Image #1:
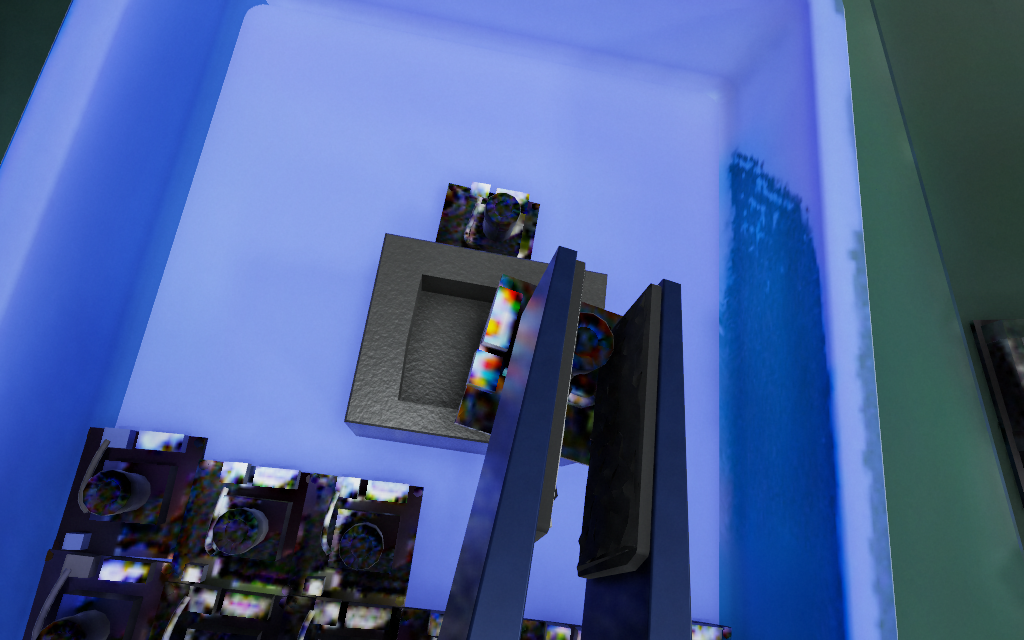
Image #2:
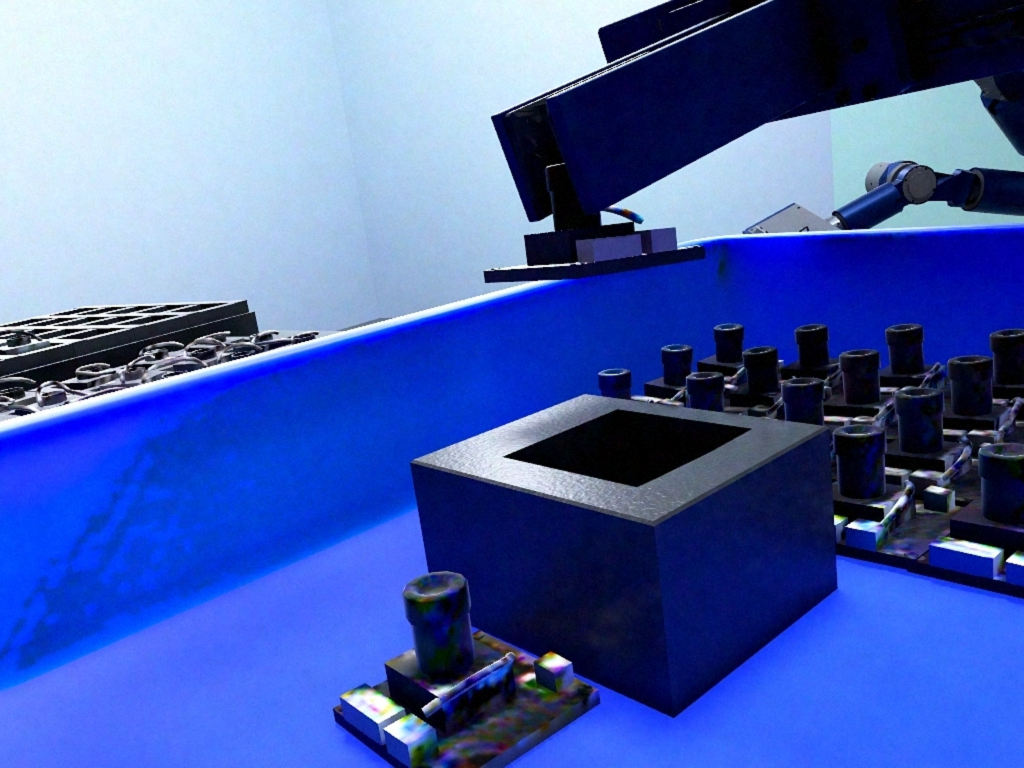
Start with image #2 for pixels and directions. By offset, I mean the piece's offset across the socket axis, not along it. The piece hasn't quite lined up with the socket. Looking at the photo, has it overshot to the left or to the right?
It has overshot to the left.

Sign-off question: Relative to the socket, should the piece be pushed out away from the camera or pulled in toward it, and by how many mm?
In toward the camera, 22 mm

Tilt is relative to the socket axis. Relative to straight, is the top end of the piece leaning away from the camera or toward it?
It leans 4 degrees away from the camera.
